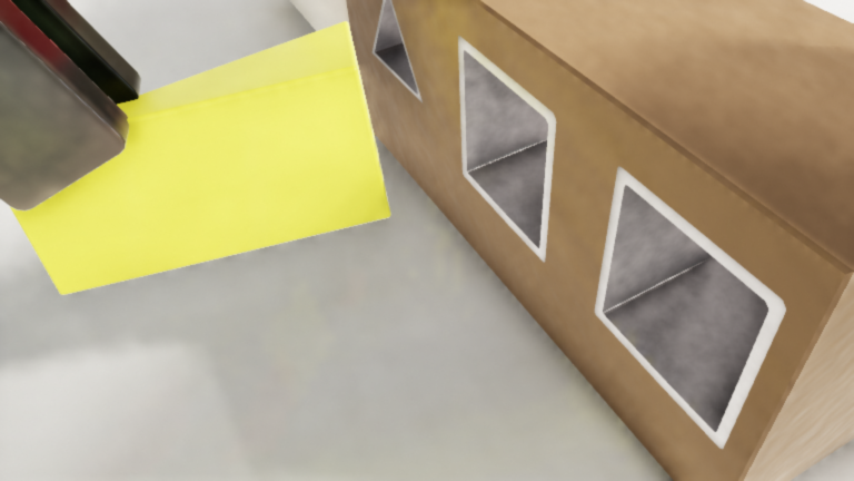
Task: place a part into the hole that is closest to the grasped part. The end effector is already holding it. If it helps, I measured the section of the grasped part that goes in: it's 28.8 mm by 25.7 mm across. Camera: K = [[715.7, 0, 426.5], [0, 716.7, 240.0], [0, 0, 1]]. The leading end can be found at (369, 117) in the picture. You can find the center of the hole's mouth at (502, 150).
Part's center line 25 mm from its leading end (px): (233, 146)
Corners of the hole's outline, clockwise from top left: (463, 49), (548, 120), (539, 249), (466, 173)
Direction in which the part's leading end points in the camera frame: [0.98, -0.22, 0.03]
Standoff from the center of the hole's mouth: 20.7 mm
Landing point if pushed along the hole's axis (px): (467, 81)

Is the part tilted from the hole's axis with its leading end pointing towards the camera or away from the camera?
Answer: Towards

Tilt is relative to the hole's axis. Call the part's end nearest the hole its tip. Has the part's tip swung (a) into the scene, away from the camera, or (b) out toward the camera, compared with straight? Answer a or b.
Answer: b

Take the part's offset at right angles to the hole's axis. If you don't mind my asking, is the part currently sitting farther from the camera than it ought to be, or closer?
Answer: farther

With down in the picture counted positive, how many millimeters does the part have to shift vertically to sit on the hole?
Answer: 14.4 mm

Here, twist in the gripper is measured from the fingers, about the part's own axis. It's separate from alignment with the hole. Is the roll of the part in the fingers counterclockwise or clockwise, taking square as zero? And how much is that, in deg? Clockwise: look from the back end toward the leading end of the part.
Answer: 8.5° counterclockwise

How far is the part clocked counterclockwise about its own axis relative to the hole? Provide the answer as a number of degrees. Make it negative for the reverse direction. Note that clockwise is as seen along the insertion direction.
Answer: +12.1

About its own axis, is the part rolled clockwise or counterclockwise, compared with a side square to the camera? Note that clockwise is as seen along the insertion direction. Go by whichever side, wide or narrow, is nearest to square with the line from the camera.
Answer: Clockwise

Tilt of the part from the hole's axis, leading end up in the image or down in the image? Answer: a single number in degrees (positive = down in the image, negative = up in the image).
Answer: +8.4

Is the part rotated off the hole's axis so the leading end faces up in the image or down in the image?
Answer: Down
